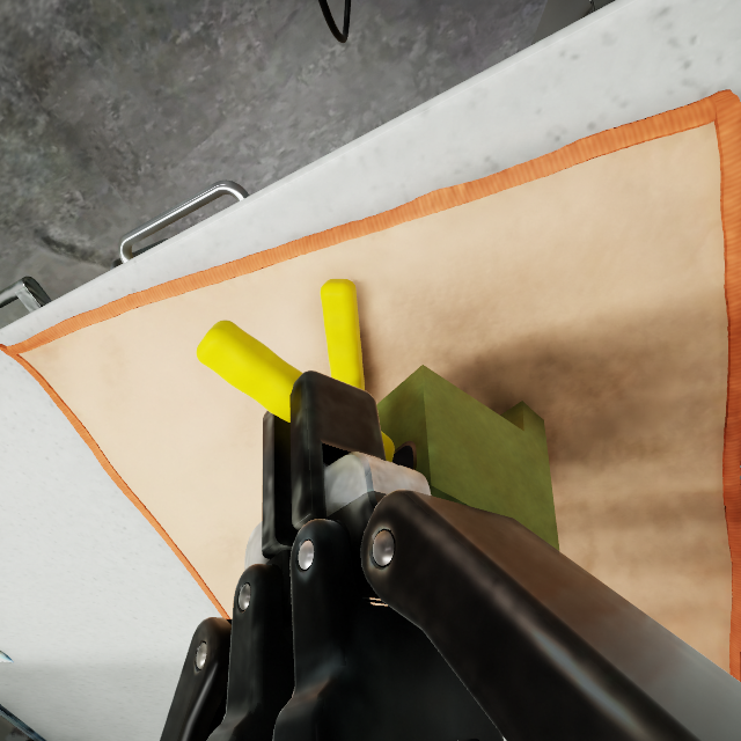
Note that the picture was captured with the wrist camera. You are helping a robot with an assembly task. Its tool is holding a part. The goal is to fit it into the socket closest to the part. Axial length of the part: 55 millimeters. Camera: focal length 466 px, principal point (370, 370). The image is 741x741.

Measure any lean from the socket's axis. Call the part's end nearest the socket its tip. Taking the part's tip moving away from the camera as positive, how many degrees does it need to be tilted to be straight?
7.4°

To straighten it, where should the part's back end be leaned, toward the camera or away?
It should be leaned toward the camera.

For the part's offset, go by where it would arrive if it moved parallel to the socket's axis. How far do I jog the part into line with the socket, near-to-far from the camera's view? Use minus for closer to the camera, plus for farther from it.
-6.0 mm

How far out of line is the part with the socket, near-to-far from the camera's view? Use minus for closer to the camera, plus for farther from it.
+6.0 mm

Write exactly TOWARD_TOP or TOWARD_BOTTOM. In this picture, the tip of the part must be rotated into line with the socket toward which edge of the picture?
TOWARD_TOP

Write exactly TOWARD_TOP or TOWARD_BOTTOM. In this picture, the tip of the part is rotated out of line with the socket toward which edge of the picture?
TOWARD_BOTTOM
